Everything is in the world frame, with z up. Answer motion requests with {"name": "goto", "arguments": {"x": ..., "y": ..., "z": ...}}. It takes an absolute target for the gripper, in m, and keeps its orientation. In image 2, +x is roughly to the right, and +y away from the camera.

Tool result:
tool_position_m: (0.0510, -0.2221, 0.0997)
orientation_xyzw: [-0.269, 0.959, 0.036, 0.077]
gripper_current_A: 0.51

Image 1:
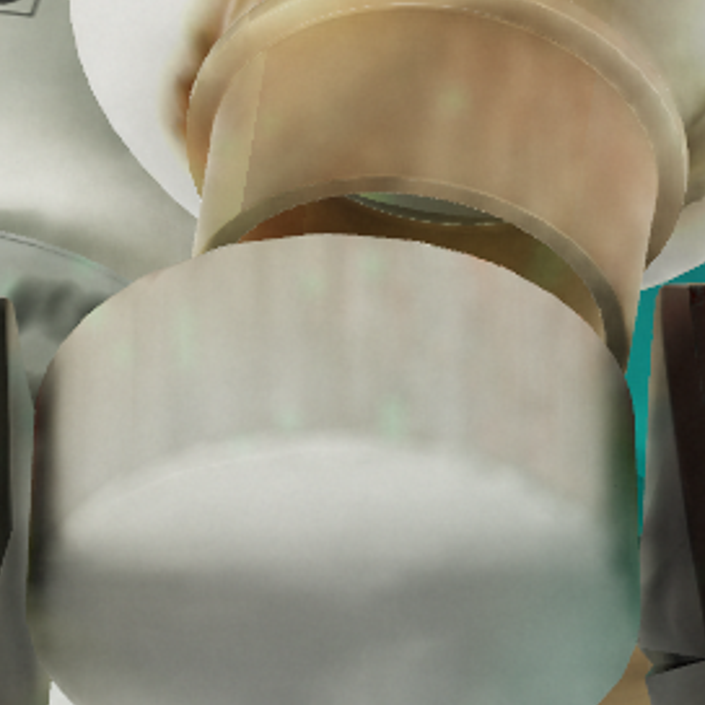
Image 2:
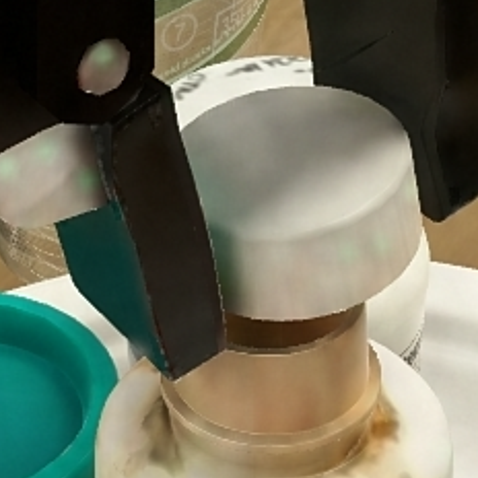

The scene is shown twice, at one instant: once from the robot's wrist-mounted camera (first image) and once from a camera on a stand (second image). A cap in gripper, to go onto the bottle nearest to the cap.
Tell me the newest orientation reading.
[-0.269, 0.959, 0.036, 0.077]
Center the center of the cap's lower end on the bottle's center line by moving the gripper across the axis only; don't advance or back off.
{"name": "goto", "arguments": {"x": 0.0482, "y": -0.2216, "z": 0.0997}}
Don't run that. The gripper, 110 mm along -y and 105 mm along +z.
{"name": "goto", "arguments": {"x": 0.0510, "y": -0.3321, "z": 0.2047}}
